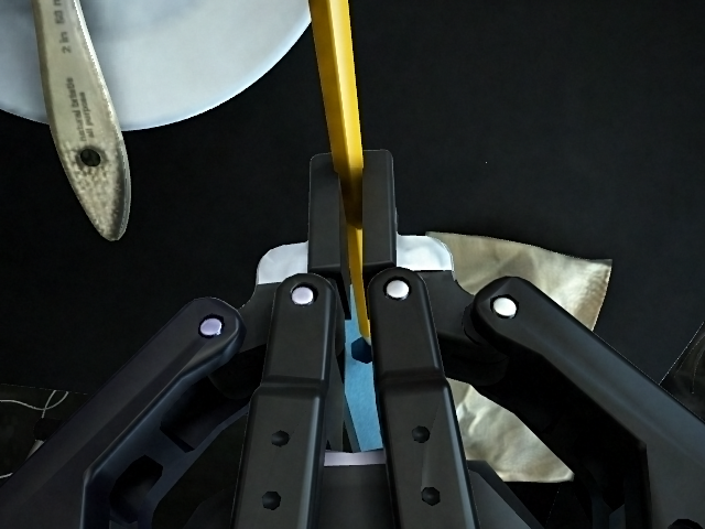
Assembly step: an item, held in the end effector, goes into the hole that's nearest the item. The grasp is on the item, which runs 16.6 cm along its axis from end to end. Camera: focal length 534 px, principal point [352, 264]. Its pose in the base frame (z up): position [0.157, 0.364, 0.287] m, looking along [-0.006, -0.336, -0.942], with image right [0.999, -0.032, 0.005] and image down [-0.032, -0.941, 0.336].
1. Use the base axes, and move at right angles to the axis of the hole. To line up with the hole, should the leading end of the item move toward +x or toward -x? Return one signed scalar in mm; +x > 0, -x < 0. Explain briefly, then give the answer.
Move to the right ≈ -2.2 mm, along [1.00, -0.02, 0.03]
Move away from the viewer ≈ 0.1 mm, along [0.04, 0.55, -0.83]
x: -2.2 × 1.0 + 0.1 × 0.04 = -2.2 mm
Answer: -2.2
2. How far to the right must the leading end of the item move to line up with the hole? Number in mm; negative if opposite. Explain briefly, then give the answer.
Leading end at [371, 346], hole at [365, 349]
Gap along the axis ≈ 2.8 mm
Pushed straight in, it lands at [371, 349]
Its miss has a component of 5.6 px to the right
Scale that way ≈ 2.55 px/mm
Offset = 5.6 / 2.55 = 2.2 mm
Answer: -2.2
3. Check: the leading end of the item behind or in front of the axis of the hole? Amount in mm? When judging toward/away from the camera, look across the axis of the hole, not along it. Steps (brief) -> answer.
Leading end at [371, 346], hole at [365, 349]
Gap along the axis ≈ 2.8 mm
Pushed straight in, it lands at [371, 349]
Its miss has a component of 0.2 px toward the viewer
Scale that way ≈ 2.29 px/mm
Offset = 0.2 / 2.29 = 0.1 mm
Answer: 0.1 mm in front
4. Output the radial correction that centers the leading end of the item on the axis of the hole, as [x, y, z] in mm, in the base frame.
[-2.2, 0.1, -0.1]
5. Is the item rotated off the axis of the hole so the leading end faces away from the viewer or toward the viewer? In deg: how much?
1 degree away
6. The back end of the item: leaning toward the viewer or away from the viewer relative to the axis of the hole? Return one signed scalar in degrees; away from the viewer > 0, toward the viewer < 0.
-1
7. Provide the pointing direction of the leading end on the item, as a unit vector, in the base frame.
[0.06, -0.83, -0.56]
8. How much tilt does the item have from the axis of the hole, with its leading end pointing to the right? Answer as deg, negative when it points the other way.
4
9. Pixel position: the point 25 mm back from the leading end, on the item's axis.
[367, 313]
